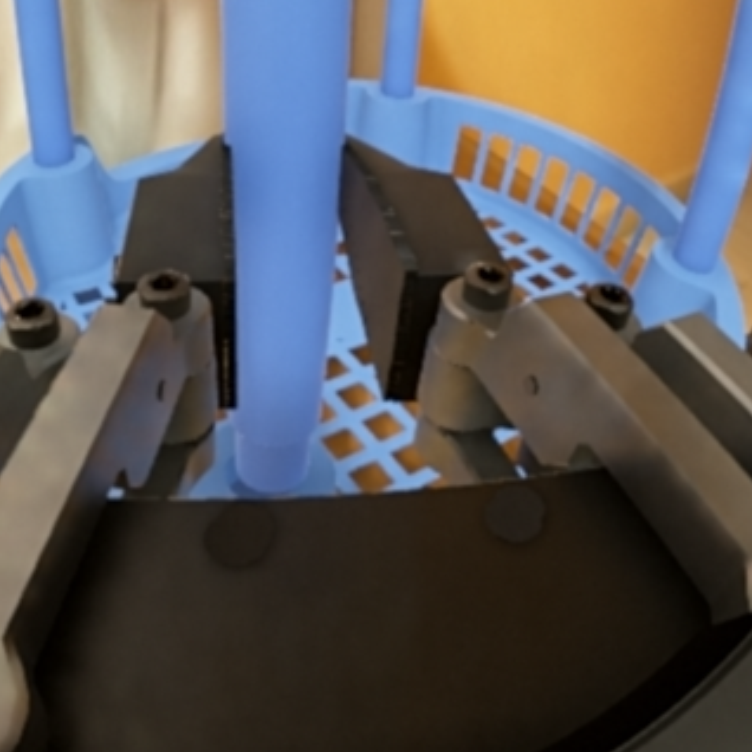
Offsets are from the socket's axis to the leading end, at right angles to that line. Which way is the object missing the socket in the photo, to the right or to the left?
It's missing it to the right.
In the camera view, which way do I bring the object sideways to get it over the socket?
To the left
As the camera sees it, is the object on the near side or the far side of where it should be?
the near side
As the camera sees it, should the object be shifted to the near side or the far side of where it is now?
the far side
